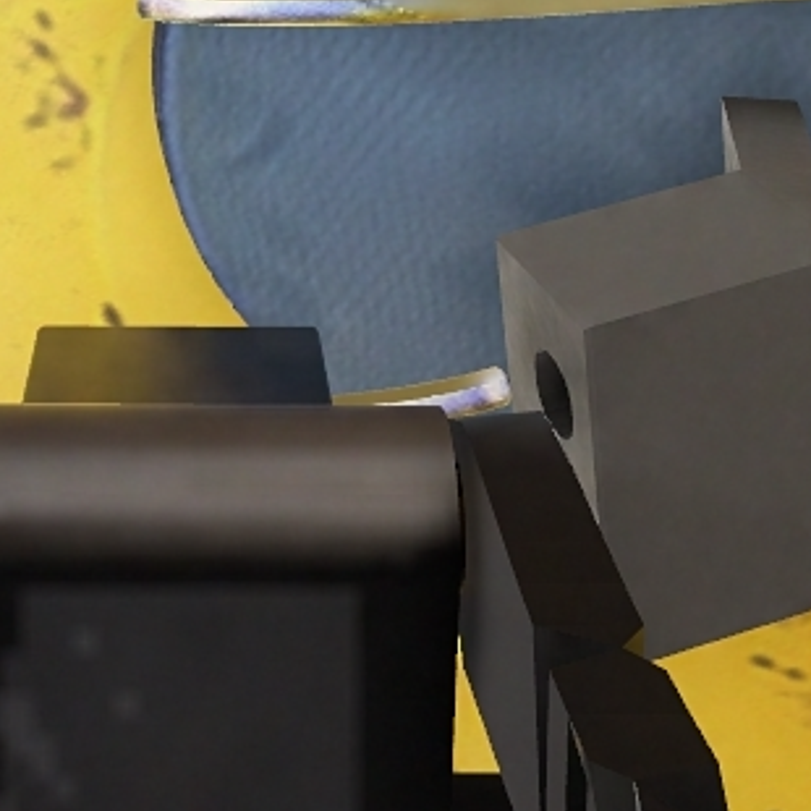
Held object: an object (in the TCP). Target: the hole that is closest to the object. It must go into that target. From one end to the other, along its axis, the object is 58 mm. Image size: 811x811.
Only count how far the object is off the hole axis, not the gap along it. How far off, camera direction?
2.0 mm too far from the camera.
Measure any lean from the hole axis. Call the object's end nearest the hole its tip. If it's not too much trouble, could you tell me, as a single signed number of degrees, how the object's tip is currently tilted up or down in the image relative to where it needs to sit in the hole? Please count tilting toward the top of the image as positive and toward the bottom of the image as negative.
-8°
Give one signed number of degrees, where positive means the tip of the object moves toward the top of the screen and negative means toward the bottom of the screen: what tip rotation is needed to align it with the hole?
8
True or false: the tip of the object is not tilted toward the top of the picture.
True
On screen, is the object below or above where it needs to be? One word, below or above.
above
